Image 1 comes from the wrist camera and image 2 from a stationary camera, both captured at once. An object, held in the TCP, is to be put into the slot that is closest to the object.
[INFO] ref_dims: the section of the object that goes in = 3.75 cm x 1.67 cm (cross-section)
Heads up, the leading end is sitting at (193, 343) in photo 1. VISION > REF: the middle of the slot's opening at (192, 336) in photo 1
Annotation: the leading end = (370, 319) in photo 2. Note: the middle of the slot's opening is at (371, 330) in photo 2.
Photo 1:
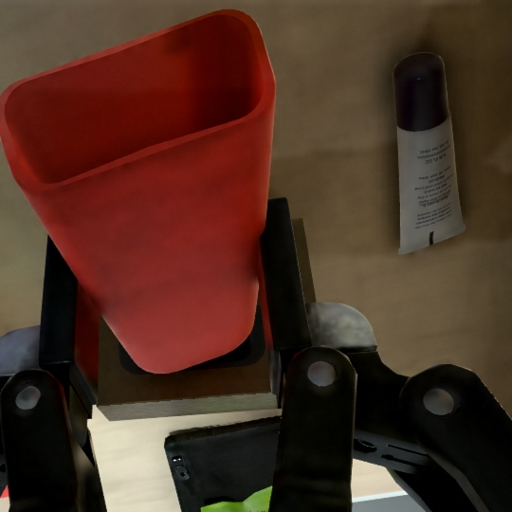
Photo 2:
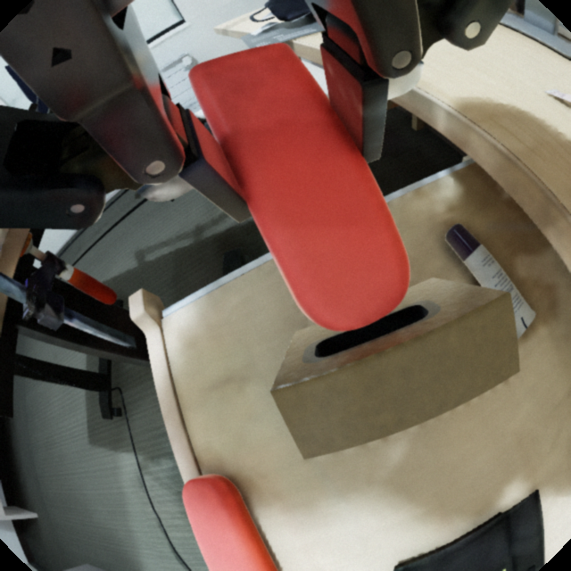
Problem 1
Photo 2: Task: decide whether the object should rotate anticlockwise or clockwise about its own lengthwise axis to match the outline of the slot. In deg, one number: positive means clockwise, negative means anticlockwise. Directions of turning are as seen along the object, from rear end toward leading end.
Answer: 15
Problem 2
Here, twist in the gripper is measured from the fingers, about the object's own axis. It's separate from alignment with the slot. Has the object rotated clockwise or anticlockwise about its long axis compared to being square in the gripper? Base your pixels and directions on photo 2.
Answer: Anticlockwise
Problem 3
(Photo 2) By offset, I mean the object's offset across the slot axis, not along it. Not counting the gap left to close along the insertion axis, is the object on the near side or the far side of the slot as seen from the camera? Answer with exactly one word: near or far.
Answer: near
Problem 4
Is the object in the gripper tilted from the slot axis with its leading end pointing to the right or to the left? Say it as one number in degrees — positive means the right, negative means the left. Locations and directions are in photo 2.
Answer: 3
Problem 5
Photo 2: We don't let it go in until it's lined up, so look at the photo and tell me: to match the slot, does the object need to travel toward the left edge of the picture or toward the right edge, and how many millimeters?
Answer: Toward the left edge, 0.6 mm
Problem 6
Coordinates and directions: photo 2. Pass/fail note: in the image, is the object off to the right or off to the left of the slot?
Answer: Off to the right
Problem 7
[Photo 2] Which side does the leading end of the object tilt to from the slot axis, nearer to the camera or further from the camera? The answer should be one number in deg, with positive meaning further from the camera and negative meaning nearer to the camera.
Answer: -3
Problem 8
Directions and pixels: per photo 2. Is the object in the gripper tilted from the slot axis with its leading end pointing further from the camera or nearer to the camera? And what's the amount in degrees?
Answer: Nearer, 3 degrees
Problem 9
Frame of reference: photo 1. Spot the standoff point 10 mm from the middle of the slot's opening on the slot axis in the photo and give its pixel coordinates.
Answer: (190, 326)
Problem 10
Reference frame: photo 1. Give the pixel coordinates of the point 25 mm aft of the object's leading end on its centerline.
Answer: (185, 312)
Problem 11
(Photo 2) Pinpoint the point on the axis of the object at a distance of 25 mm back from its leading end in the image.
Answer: (337, 242)
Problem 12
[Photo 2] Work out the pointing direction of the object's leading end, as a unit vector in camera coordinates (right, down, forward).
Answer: [0.40, 0.91, -0.03]
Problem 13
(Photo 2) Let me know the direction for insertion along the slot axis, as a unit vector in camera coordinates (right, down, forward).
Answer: [0.37, 0.93, 0.03]
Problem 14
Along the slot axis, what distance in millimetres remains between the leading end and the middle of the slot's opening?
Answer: 4.5 mm
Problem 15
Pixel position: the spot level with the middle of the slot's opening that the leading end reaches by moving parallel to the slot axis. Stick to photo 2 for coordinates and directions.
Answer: (374, 332)
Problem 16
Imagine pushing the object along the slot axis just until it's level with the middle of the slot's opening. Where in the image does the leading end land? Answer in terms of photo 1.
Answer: (194, 347)
